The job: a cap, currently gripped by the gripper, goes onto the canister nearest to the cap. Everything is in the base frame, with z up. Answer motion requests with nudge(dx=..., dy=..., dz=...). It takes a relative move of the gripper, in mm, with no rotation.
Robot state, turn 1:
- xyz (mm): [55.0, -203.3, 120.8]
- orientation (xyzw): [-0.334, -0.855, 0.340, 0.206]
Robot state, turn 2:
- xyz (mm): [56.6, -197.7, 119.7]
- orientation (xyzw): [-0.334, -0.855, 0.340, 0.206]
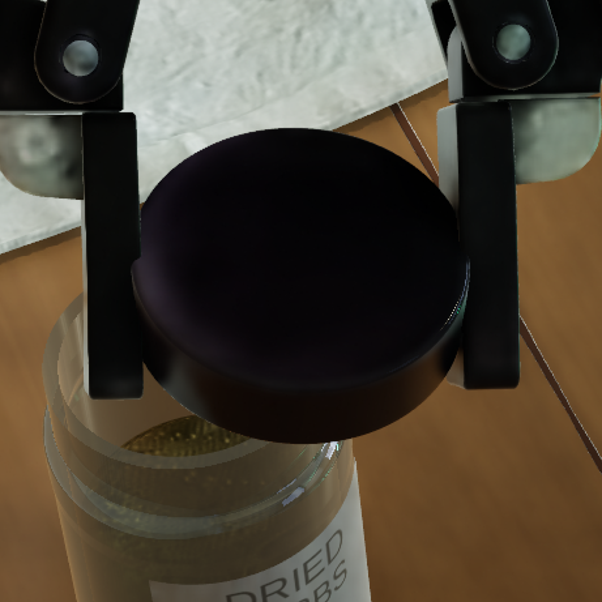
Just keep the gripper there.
nudge(dx=0.0, dy=0.0, dz=0.0)

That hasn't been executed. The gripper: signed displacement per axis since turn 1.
[1.6, 5.6, -1.1]

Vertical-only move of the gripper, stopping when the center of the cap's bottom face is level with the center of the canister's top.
nudge(dx=0.0, dy=0.0, dz=-5.3)
